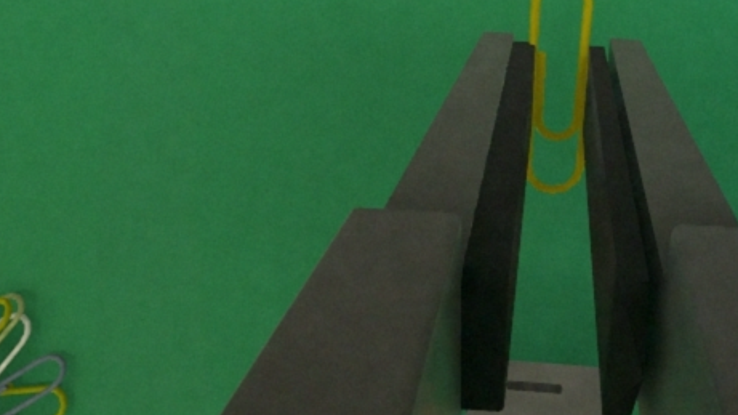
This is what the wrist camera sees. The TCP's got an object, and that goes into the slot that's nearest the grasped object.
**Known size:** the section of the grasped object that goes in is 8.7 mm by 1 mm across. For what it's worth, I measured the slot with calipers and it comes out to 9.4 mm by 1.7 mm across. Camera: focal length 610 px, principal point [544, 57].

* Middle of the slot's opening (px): [534, 387]
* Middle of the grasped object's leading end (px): [551, 193]
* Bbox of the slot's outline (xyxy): [505, 380, 563, 394]
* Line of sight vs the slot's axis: 39 deg
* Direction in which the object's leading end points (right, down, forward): [-0.06, 0.93, 0.37]
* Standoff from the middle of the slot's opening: 36.6 mm
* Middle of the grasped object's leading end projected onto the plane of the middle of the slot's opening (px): [538, 376]
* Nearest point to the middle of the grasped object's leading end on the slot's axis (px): [547, 201]
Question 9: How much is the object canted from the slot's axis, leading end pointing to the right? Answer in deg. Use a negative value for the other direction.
0
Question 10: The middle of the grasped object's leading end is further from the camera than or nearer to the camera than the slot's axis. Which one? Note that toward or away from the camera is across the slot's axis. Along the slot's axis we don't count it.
Further
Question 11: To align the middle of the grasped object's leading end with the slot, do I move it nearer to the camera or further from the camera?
Nearer
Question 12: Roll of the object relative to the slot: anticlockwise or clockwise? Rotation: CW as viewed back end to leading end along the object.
Anticlockwise
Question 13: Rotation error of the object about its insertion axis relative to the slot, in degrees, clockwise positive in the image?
-3
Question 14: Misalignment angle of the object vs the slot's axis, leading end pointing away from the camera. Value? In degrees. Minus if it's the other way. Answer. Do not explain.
-1
